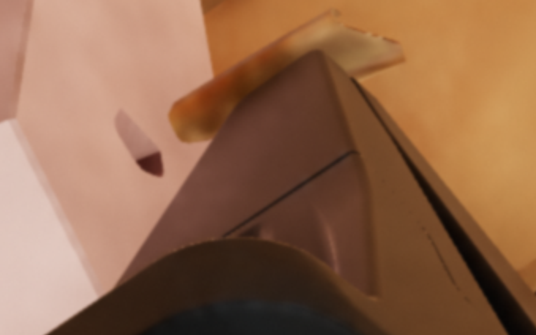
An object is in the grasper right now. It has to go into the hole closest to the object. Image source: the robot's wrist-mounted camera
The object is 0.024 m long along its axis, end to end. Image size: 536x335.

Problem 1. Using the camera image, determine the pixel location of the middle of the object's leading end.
(174, 124)
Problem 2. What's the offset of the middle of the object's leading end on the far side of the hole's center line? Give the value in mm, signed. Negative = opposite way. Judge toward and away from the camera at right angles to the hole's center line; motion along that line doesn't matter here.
-0.1
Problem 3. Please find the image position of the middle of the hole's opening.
(139, 146)
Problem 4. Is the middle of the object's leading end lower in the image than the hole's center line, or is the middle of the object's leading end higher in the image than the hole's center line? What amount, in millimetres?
Higher, 0.8 mm
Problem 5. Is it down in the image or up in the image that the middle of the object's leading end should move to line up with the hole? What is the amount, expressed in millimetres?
Down, 0.8 mm
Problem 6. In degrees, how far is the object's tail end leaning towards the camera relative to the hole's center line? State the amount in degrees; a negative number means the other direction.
-5
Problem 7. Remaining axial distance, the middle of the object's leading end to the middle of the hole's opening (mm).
4.4 mm
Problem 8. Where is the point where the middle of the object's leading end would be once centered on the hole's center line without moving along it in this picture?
(177, 131)
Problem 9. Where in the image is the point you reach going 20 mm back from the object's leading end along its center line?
(358, 47)
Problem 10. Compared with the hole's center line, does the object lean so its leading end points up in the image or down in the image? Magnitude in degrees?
Down, 1°
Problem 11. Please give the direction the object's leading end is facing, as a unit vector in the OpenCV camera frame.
[-0.90, 0.40, 0.20]
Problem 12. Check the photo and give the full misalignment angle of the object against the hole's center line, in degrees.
5°
